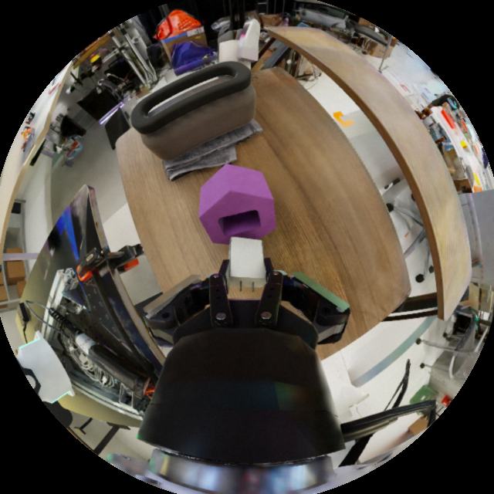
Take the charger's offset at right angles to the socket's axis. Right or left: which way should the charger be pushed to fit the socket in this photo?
It should be pushed to the left.

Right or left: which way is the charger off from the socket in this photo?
It's off to the right.

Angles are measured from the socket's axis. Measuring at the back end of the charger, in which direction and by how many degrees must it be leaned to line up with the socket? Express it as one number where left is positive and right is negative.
-7.8°

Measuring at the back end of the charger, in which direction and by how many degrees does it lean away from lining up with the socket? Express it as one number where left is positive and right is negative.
+7.8°

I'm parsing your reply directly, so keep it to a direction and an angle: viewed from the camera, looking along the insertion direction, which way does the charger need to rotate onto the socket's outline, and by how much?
counterclockwise 19.0°

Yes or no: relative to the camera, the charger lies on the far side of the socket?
Yes

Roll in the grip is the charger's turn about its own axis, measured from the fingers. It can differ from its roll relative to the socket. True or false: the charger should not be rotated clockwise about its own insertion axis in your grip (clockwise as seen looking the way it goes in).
True
